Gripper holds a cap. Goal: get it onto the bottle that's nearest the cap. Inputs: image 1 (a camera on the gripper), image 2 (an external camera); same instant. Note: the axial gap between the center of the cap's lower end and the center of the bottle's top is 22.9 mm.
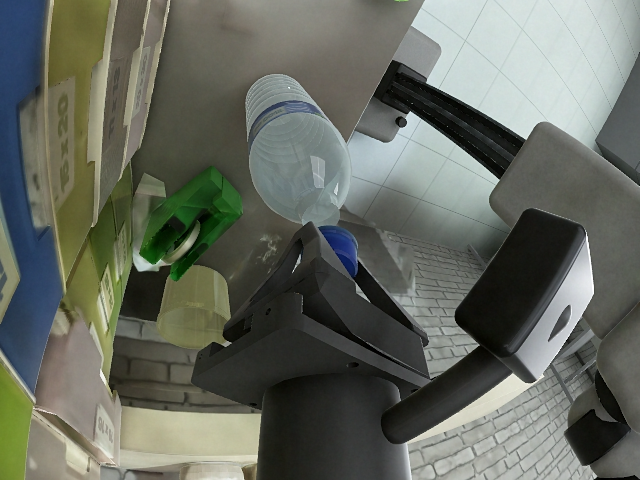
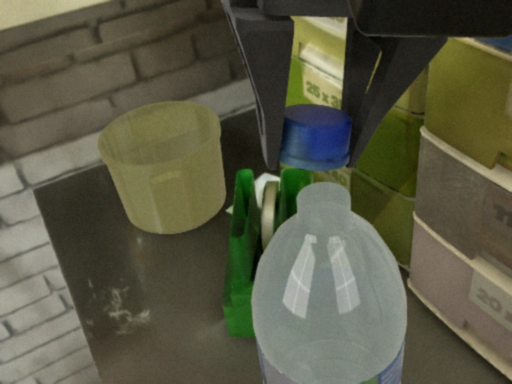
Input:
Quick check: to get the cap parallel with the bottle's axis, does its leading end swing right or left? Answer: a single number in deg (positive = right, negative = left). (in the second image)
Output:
+9.0
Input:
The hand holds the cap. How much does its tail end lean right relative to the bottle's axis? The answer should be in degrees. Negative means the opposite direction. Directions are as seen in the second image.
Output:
+9.0
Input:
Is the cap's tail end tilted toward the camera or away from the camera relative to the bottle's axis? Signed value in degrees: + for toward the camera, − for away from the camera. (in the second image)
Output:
-12.6
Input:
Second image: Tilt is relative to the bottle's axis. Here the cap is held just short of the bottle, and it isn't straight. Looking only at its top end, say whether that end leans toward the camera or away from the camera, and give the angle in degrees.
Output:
Away from the camera, 12.6°
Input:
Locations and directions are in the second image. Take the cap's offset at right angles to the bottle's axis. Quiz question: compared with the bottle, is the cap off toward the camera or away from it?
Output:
Away from it
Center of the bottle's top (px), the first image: [321, 218]
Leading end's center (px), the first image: [329, 247]
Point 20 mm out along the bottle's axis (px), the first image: [328, 237]
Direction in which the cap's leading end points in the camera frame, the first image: [0.04, -0.65, 0.76]
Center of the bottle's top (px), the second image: [323, 198]
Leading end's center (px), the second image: [310, 155]
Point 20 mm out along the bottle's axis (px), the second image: [321, 164]
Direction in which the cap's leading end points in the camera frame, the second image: [-0.06, 0.90, 0.44]
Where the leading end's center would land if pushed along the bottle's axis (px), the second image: [313, 193]
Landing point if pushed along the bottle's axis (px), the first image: [320, 225]
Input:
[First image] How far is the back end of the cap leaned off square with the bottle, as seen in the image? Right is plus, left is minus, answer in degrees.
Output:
-14.5°
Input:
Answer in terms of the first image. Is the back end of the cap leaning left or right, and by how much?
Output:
Left, 14.5°
